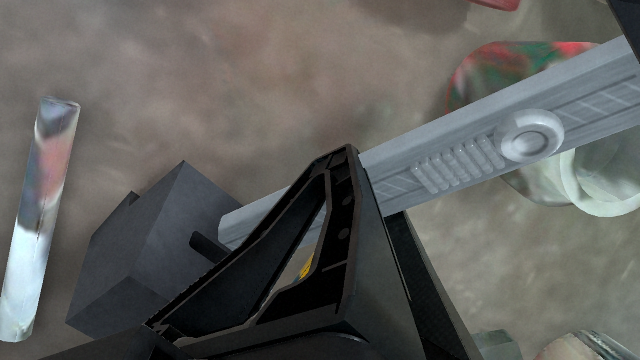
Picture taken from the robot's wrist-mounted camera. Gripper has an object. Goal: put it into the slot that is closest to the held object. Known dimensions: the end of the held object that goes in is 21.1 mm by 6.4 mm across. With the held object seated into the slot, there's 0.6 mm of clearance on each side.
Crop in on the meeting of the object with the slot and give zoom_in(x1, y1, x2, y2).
zoom_in(170, 0, 530, 360)
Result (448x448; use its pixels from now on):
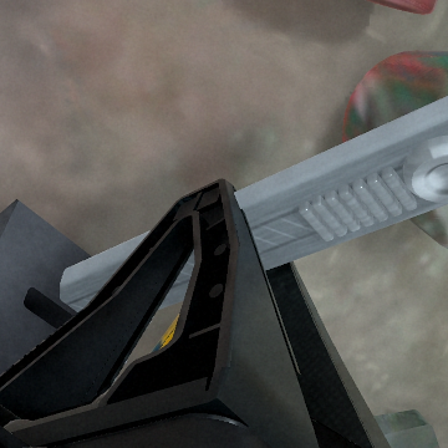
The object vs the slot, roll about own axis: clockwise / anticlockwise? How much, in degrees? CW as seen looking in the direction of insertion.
Anticlockwise, 5°
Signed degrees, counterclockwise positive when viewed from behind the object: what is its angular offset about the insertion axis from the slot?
+5
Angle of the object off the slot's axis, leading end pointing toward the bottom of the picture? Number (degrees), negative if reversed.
-9
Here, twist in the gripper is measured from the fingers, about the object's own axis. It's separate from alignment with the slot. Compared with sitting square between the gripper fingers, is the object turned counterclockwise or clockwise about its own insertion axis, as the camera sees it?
Counterclockwise
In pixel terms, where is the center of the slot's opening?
(58, 317)
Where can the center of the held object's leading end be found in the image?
(77, 303)
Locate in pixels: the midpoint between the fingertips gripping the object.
(236, 230)
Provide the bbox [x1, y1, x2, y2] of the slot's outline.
[22, 285, 91, 349]
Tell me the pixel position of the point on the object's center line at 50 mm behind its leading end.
(229, 242)
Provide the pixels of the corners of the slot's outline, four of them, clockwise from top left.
(30, 285), (91, 328), (85, 349), (22, 305)
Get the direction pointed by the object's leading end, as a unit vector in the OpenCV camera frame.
[-0.77, 0.34, 0.53]
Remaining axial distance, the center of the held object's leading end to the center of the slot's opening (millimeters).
9.2 mm
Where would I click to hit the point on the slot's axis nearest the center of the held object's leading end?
(79, 303)
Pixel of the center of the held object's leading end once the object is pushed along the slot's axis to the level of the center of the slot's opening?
(56, 317)
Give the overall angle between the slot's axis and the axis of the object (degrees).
9°
